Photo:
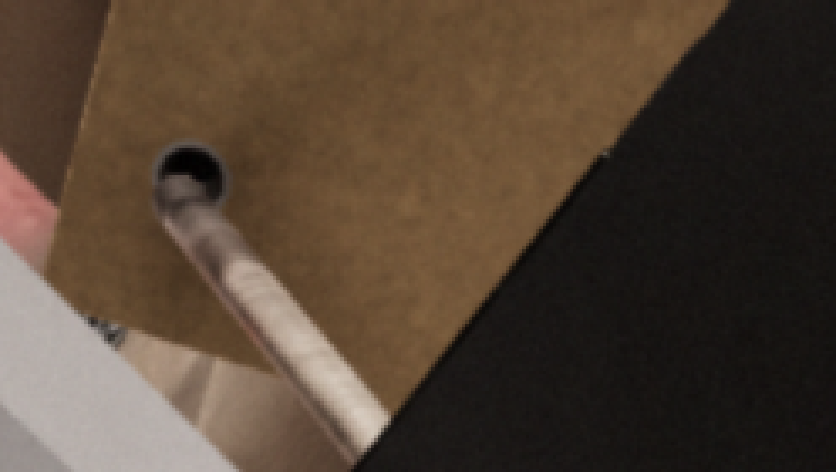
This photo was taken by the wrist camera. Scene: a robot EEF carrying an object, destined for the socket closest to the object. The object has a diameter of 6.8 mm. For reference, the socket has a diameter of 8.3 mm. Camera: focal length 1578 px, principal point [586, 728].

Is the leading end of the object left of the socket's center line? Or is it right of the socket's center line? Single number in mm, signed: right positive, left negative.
-2

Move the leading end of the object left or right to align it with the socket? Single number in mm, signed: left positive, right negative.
-2

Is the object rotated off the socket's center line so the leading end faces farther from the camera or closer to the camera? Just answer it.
Closer

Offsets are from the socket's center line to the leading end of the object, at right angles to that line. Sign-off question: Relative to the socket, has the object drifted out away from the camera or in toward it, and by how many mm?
Out away from the camera, 2 mm

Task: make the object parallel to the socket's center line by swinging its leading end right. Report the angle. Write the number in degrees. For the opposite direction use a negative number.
25

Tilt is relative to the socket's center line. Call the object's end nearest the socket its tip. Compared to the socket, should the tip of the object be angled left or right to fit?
Right.

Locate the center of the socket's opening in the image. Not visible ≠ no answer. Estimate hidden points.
[191, 179]

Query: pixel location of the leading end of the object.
[176, 199]

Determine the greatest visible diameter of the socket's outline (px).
67

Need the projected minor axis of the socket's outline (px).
61

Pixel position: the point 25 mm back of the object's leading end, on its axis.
[258, 300]

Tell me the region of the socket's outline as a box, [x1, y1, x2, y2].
[159, 147, 223, 210]

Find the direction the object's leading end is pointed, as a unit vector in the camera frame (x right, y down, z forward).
[-0.53, -0.66, 0.53]

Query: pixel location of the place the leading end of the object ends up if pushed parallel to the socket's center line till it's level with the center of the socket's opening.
[177, 191]

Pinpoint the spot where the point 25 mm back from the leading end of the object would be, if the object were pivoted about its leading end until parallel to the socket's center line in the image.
[167, 273]
